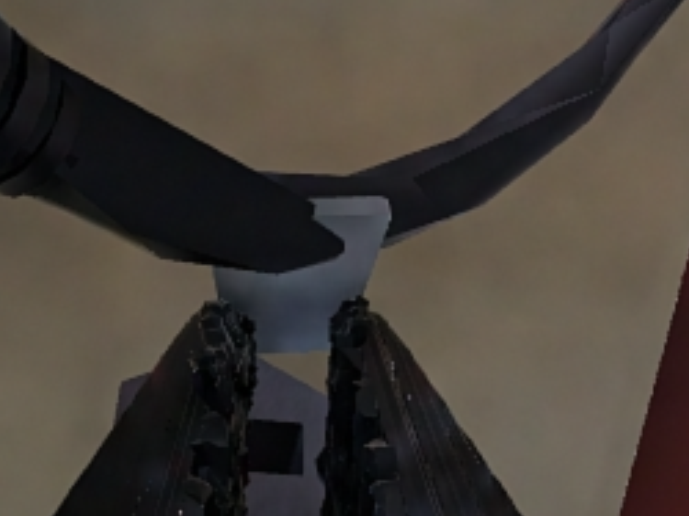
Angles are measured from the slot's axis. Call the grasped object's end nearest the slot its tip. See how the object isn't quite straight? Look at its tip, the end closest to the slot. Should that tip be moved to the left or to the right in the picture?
Left
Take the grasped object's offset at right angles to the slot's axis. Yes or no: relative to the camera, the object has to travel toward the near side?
Yes
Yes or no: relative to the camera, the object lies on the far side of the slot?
Yes
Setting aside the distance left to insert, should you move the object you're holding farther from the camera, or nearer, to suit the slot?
Nearer
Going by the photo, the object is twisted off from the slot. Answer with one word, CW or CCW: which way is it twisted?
CCW
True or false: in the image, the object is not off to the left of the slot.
True
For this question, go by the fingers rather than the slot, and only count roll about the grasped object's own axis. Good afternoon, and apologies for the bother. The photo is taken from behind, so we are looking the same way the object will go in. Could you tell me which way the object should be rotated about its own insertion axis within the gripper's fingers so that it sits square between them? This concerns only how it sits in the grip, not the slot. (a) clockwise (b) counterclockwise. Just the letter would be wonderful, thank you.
a
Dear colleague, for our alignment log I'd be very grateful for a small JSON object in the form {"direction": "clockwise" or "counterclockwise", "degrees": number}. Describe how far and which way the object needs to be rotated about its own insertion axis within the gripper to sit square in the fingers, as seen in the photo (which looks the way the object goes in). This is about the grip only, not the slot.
{"direction": "clockwise", "degrees": 5}
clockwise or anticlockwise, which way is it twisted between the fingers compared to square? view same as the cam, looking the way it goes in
anticlockwise
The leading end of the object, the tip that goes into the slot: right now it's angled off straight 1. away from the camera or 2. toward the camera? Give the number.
1
